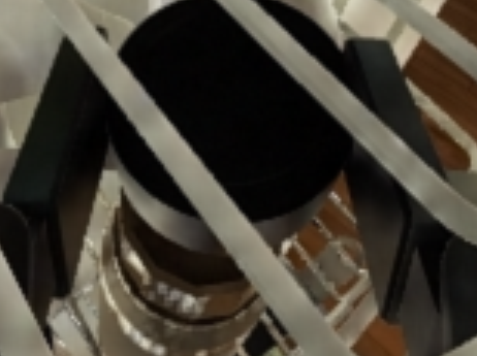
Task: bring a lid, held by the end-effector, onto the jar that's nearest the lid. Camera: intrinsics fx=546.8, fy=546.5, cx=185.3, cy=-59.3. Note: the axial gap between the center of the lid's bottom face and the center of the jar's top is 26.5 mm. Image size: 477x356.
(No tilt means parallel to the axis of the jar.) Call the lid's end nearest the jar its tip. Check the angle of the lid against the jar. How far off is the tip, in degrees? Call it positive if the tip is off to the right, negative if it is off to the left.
+5°
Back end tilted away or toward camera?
toward
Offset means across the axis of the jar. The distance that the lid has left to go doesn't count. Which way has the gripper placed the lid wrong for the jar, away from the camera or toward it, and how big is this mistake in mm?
Away from the camera, 2.0 mm.
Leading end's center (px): [225, 132]
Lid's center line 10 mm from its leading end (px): [226, 109]
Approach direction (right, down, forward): [-0.10, 0.75, 0.65]
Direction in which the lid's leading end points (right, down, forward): [0.02, 0.69, 0.72]
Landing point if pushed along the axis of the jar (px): [208, 192]
